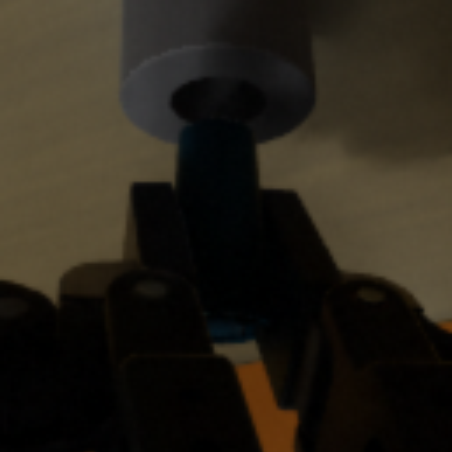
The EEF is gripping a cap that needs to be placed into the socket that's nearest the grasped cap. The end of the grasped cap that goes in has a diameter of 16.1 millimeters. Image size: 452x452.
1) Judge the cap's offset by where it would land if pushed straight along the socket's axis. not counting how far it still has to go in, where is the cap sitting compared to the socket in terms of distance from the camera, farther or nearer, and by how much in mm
farther, 2 mm
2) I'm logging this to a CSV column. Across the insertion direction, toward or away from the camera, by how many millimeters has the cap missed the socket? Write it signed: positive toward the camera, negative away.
-2
